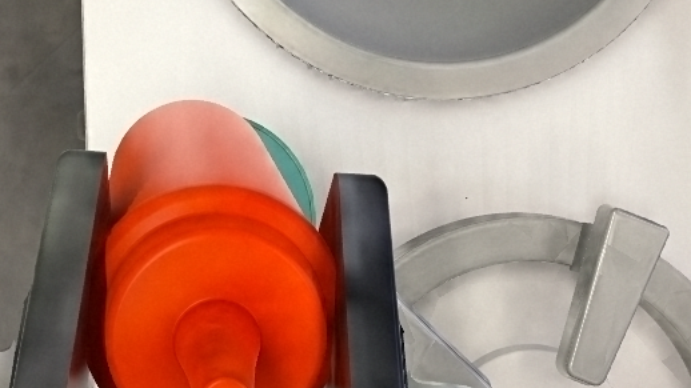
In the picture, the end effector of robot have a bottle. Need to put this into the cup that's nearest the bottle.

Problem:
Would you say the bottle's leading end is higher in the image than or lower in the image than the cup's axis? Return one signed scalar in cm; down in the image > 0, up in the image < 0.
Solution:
-0.94
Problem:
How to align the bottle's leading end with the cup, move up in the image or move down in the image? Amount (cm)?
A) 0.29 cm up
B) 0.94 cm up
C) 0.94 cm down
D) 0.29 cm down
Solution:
C
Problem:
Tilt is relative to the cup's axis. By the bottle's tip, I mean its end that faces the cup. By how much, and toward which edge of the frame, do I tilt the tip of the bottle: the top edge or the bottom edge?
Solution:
11° toward the bottom edge
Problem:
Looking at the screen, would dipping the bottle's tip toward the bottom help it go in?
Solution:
Yes
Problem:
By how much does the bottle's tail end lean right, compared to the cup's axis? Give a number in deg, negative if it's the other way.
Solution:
3
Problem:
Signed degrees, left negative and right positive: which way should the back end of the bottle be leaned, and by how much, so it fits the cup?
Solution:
-3°
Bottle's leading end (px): [191, 178]
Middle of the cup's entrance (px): [208, 219]
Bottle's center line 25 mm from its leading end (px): [195, 205]
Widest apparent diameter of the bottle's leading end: 160 px
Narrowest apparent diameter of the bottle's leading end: 156 px
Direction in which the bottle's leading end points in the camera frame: [-0.07, -0.07, 1.00]
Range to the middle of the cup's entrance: 22.0 cm
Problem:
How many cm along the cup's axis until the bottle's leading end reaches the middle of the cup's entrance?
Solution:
Can't tell exactly when looking along the axis: probably 0.00 to 1.80 cm. A look from the side would help.
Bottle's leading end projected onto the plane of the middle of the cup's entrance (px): [191, 177]
